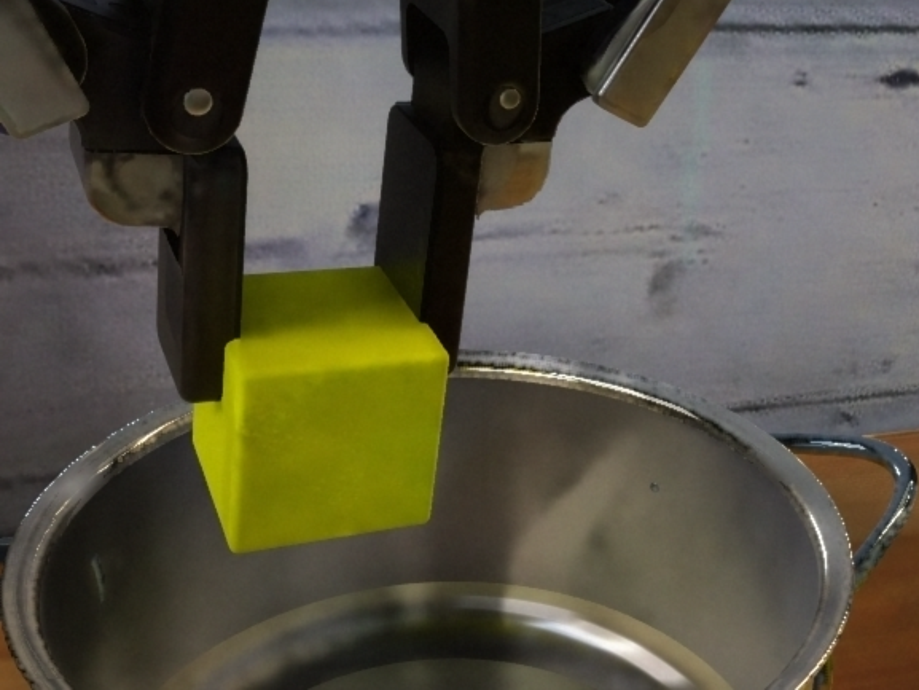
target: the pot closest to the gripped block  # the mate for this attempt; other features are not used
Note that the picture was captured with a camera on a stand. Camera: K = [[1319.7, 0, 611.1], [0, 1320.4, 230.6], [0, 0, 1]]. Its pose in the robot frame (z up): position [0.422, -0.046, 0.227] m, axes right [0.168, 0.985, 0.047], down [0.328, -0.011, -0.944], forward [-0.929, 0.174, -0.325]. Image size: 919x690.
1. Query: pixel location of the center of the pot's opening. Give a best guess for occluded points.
(444, 527)
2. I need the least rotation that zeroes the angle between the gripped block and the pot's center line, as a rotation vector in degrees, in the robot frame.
[5, -6, 0]
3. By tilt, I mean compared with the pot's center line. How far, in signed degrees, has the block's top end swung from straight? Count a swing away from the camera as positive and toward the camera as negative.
-6°
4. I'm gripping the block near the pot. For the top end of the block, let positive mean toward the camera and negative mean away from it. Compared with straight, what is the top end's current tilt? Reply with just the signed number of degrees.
6
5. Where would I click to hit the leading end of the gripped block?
(308, 482)
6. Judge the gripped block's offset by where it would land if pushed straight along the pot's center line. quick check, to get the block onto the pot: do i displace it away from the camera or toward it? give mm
away from the camera, 4 mm
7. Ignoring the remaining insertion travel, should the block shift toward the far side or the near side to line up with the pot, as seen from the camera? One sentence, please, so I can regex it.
It should shift toward the far side.
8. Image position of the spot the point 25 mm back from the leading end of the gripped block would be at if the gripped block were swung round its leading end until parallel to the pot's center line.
(303, 331)
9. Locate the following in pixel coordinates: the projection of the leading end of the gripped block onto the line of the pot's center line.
(444, 462)
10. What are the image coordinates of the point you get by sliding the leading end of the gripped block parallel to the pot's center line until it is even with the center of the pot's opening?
(310, 549)
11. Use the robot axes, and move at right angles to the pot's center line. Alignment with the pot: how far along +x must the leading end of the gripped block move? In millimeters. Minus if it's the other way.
-5
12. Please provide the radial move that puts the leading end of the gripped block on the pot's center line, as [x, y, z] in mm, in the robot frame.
[-4.5, 20.8, 0.0]
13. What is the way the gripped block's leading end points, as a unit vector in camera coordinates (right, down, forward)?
[-0.16, 0.91, 0.39]
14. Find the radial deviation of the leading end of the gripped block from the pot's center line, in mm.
21 mm
